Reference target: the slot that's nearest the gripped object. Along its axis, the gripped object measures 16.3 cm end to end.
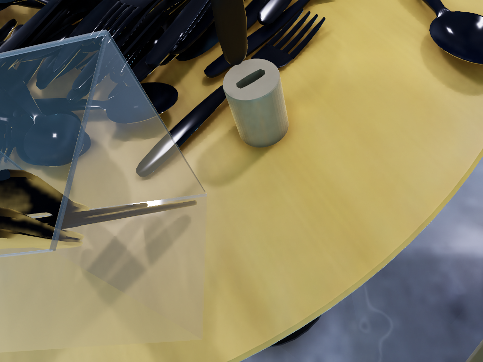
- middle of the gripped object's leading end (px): [238, 62]
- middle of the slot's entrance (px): [250, 78]
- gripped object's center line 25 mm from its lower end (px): [228, 16]
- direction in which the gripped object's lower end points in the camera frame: [0.14, 0.45, 0.88]
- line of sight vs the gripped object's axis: 44 degrees
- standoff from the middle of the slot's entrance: 13 mm
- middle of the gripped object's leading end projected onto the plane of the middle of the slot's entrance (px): [244, 83]
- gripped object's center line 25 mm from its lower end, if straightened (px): [223, 12]

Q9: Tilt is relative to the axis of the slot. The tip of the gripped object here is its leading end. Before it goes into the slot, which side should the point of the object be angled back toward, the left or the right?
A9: It should be angled back toward the right.

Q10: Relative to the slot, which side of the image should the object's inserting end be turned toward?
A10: Right

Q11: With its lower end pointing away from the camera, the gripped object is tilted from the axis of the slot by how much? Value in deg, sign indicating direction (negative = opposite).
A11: +6

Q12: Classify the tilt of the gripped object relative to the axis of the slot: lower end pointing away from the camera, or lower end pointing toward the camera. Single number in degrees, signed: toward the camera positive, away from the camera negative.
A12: -6

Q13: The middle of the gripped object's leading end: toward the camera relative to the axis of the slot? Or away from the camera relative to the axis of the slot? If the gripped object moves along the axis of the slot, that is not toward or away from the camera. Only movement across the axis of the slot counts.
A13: toward

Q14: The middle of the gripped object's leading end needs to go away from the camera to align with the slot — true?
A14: yes
